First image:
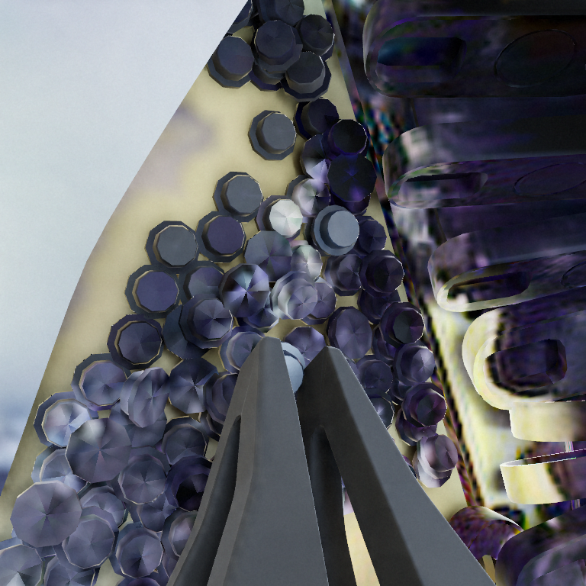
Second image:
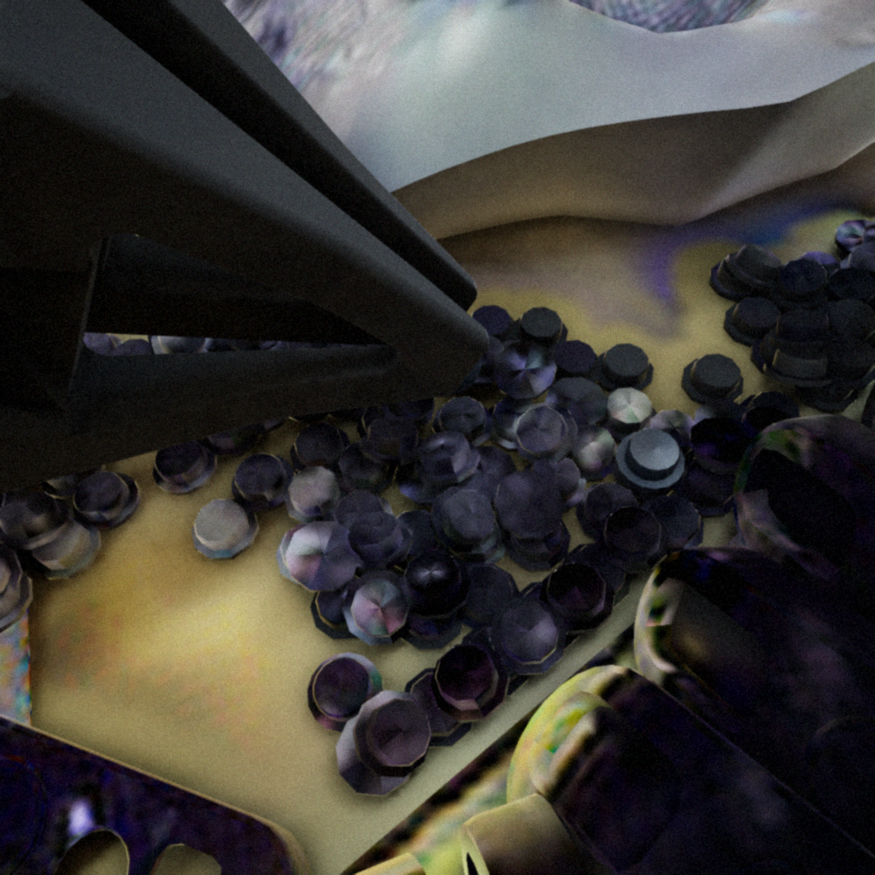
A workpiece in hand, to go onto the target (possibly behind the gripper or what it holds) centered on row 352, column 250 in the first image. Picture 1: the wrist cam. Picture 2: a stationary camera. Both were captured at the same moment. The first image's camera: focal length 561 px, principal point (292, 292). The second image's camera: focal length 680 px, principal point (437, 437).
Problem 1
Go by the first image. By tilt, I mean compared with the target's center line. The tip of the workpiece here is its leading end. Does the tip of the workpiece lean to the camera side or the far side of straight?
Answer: It leans to the far side, by 4°.
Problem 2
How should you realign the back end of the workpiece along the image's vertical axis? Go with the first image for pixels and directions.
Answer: Tilt it up
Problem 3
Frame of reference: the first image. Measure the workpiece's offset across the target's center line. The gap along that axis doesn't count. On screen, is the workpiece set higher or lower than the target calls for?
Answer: lower
